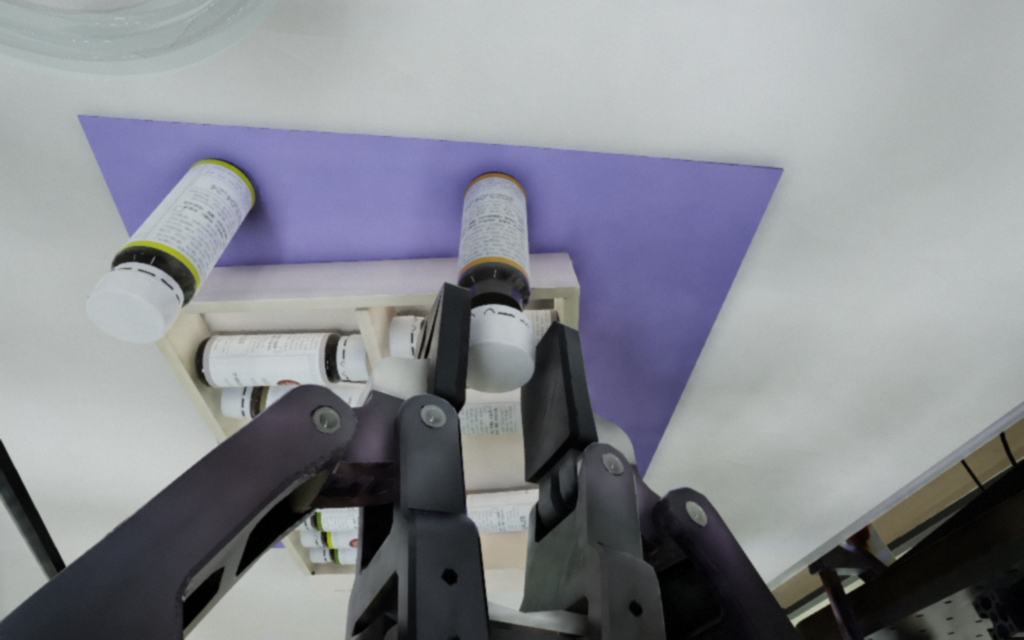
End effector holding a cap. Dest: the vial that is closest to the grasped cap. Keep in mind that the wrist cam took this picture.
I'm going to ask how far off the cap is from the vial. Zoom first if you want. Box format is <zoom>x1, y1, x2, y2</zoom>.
<zoom>390, 210, 600, 420</zoom>
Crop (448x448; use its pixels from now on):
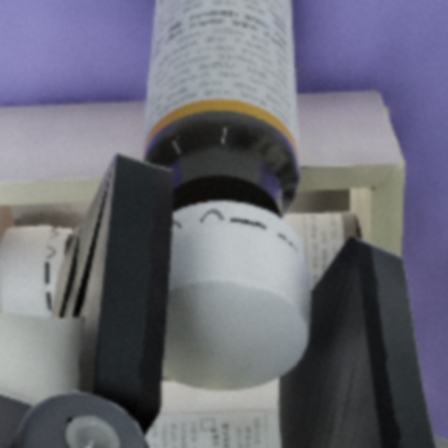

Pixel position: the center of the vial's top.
(219, 224)

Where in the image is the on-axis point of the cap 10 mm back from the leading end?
(222, 317)

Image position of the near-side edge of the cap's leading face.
(224, 200)

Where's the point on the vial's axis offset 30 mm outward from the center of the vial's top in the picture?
(215, 383)

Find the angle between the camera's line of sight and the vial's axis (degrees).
42 degrees

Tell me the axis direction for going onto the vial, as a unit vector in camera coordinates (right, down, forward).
[-0.01, -0.67, 0.74]

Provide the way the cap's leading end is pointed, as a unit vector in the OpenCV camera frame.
[0.00, -0.72, 0.70]

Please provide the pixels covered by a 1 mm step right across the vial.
6.9

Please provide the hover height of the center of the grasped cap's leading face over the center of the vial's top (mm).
17.3 mm

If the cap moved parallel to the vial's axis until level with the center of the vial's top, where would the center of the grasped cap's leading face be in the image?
(224, 172)

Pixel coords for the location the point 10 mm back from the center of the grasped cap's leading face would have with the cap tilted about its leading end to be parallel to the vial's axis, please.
(222, 314)

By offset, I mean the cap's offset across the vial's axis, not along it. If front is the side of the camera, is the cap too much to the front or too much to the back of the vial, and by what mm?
Too much to the front, 9.7 mm.

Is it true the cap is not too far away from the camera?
Yes

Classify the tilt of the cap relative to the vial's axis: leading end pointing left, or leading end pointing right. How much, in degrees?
right, 1 degree

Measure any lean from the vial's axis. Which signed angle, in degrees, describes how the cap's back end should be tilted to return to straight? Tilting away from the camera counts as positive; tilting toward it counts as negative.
-3°
